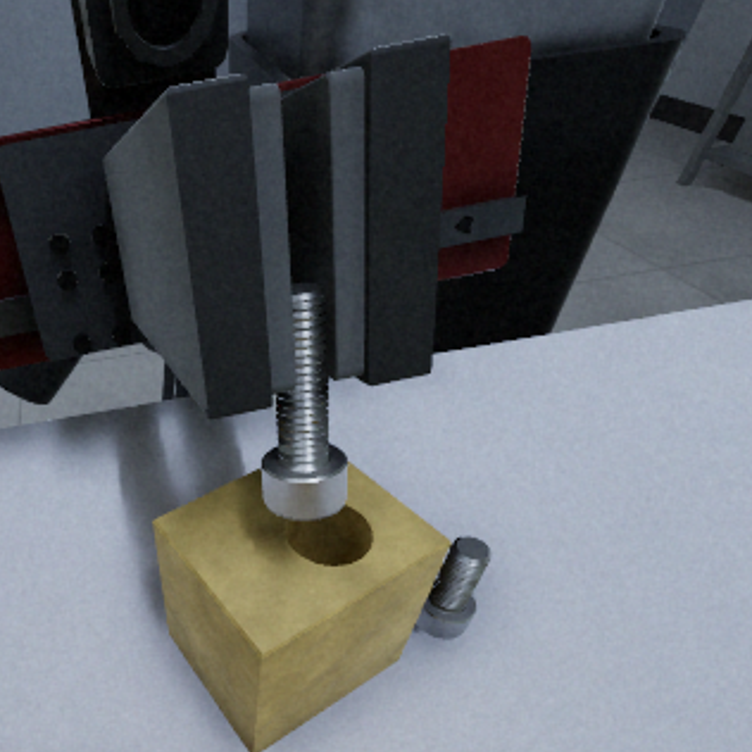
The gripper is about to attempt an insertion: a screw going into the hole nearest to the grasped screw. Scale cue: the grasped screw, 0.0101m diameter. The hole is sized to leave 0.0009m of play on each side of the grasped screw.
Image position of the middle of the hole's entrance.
(328, 531)
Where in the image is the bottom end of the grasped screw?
(304, 500)
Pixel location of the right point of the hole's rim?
(373, 539)
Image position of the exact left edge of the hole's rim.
(285, 524)
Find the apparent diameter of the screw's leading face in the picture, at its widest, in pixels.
83 px
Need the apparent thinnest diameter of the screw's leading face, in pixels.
44 px
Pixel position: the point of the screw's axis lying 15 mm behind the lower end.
(301, 388)
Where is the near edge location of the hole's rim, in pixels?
(323, 565)
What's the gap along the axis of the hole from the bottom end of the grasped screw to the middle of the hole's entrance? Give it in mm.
10 mm
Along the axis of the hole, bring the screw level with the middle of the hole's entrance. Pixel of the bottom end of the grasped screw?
(297, 548)
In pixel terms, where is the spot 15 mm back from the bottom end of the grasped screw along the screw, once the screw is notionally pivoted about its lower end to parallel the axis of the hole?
(318, 404)
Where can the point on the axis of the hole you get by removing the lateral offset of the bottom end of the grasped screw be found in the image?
(337, 482)
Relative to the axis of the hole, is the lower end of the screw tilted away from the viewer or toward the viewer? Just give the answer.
Toward
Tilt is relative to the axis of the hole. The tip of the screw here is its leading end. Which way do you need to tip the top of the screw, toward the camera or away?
toward
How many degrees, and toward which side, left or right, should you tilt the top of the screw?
8 degrees, right
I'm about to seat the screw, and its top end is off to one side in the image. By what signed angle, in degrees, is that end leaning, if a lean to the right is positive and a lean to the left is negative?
-8°
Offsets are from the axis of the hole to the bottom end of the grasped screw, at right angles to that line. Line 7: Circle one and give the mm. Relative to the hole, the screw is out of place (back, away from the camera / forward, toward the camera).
Forward, toward the camera, 4 mm
